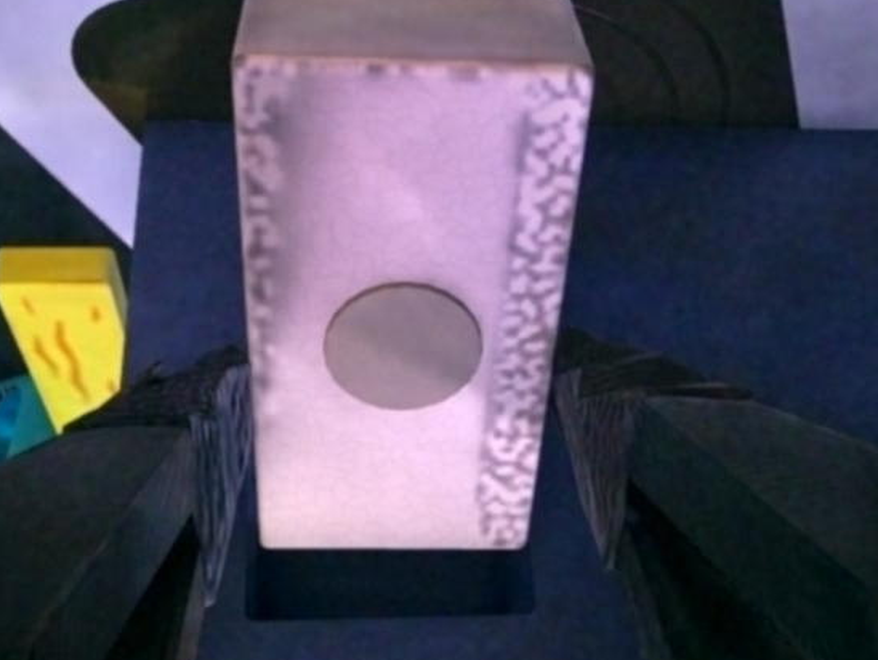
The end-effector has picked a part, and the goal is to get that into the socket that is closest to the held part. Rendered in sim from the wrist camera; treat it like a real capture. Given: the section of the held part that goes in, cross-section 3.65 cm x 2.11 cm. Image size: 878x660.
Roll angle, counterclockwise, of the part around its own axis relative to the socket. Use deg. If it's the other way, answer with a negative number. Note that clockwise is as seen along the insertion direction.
-2
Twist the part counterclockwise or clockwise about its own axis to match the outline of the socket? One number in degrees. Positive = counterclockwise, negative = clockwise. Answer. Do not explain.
2
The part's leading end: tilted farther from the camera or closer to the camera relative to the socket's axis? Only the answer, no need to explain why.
Closer
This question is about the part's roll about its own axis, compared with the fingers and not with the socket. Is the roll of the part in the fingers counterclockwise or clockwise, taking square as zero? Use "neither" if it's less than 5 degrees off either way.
neither
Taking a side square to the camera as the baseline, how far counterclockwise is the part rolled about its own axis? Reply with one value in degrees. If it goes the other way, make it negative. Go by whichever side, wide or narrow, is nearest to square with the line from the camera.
3
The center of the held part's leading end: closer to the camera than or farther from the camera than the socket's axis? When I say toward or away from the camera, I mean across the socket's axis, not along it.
Farther
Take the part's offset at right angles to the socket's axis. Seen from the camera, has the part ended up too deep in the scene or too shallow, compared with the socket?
Too deep
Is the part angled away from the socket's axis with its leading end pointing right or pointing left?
Right
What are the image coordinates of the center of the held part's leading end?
[392, 497]
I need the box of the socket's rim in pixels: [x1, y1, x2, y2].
[244, 448, 537, 621]
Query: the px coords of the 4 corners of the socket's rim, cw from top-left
[249, 452], [521, 448], [537, 614], [244, 621]
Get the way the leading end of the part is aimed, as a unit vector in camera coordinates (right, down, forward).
[-0.05, 0.78, 0.62]
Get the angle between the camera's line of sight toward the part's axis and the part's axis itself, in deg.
45 degrees
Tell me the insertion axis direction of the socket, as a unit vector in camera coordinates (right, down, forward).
[-0.08, 0.50, 0.87]
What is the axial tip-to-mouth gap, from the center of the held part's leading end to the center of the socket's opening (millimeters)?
6 mm
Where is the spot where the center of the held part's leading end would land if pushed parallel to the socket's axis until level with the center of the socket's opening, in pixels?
[390, 514]
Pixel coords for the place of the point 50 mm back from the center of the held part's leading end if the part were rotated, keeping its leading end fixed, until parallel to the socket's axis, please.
[415, 311]
